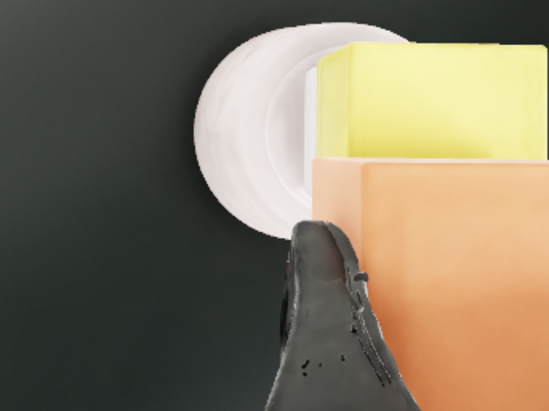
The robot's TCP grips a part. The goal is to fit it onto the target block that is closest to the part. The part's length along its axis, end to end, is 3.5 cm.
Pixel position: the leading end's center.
(414,261)

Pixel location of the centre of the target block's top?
(448,141)

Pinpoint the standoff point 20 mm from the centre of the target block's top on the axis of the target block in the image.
(494,142)

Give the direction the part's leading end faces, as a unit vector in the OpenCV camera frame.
[0.04, 0.05, 1.00]

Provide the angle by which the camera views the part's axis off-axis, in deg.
19

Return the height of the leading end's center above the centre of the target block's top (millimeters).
3.2

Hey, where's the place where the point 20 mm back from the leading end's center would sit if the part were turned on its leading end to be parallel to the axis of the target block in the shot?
(455,283)

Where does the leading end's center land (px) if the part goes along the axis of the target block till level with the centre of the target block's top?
(408,258)

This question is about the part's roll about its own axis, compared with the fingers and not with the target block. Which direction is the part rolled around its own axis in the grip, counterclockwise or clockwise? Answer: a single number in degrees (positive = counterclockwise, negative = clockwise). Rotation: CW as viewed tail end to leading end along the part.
1

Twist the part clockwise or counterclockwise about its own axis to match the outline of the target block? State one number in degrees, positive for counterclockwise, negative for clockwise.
-1

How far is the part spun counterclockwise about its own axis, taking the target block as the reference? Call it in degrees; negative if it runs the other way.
1

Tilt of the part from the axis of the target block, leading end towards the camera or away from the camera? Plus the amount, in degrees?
1 degree towards

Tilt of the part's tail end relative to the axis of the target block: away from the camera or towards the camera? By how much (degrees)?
1 degree away

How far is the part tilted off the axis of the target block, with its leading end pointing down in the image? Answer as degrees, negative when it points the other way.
1

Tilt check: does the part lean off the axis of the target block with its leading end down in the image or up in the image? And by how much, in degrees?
1 degree down

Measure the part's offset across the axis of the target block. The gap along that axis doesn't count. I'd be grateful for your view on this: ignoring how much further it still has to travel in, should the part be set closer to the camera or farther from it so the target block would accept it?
farther

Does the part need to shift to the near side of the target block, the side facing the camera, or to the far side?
far
